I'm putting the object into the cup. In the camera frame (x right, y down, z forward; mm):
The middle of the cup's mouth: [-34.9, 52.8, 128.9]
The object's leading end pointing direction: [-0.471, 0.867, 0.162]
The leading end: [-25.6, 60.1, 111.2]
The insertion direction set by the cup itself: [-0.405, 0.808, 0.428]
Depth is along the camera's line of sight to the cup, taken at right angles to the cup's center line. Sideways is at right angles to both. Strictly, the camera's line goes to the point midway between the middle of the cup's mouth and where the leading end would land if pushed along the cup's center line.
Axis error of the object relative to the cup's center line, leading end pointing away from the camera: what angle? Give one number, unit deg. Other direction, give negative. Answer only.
-16
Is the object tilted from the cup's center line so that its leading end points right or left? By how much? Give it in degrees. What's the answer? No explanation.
2 deg left
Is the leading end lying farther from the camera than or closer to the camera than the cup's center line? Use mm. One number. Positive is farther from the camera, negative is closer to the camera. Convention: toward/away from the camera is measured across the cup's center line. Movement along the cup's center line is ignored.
-17.3
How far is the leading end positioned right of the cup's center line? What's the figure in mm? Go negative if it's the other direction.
11.3
